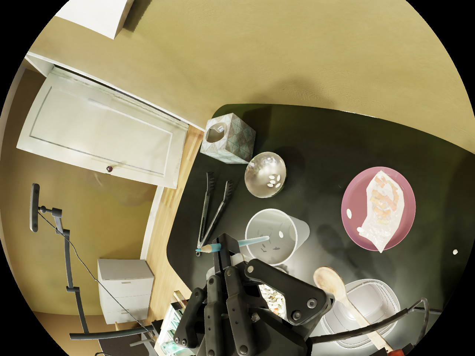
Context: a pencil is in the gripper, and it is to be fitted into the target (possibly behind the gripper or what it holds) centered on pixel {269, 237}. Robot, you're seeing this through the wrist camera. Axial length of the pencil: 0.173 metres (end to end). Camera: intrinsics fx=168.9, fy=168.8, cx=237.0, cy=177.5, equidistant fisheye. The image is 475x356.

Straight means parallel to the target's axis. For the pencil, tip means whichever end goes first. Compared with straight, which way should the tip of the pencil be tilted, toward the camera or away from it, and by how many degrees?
Toward the camera, 11°

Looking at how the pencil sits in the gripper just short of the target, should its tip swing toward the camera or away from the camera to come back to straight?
Its tip should swing 11° toward the camera.

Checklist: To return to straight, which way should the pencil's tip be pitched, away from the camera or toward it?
The tip should be pitched 11° toward the camera.
